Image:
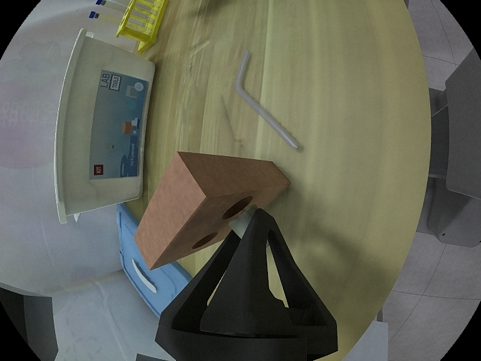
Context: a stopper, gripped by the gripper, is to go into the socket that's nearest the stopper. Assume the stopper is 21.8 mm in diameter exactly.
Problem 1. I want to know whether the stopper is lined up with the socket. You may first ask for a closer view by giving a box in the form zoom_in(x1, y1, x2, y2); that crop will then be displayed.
zoom_in(180, 160, 280, 260)
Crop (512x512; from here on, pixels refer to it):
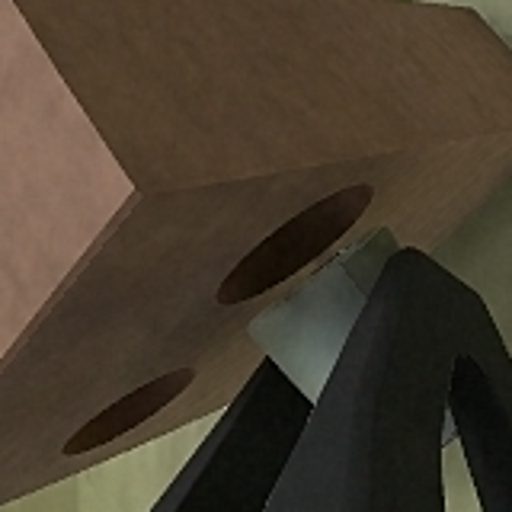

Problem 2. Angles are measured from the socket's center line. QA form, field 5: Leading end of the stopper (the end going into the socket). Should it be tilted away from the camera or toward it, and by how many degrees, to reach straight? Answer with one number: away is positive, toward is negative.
14.1°

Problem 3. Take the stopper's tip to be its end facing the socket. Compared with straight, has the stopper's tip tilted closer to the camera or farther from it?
Closer to the camera.

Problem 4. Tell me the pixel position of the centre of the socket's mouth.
(296, 246)

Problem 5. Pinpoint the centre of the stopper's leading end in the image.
(313, 273)

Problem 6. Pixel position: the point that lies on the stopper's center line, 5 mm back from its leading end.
(337, 305)

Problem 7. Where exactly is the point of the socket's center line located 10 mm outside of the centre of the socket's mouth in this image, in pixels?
(344, 310)

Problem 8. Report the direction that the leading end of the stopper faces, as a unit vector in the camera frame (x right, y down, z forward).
[-0.61, -0.78, 0.10]

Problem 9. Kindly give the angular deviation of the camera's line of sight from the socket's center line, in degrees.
76.2°

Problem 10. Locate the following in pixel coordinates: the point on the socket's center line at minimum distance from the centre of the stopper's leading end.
(313, 269)

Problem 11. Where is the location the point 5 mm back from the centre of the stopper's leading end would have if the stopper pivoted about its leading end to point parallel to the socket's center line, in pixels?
(337, 305)

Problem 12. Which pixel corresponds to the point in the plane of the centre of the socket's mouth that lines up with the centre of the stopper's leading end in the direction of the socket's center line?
(296, 251)
